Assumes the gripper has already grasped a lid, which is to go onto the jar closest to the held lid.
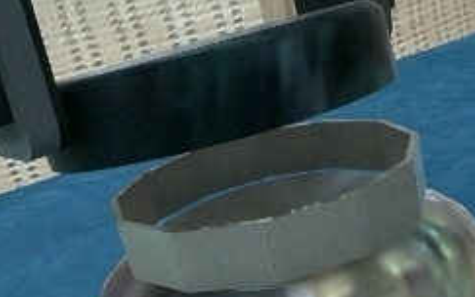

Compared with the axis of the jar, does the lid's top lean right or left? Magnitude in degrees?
left, 2 deg
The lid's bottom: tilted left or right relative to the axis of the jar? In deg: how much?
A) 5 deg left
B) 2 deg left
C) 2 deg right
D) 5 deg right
C
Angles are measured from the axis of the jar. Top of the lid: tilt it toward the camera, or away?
Toward
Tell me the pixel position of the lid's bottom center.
[221, 119]
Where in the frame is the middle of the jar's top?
[261, 167]
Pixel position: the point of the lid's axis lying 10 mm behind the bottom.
[207, 67]
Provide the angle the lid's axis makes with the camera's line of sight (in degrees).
84 deg
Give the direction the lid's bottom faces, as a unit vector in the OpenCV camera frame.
[0.26, 0.92, 0.28]
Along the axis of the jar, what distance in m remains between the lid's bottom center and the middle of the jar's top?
0.0110 m
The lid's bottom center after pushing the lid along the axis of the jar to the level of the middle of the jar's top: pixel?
[235, 173]
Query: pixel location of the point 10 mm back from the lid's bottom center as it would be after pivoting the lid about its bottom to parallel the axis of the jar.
[209, 67]
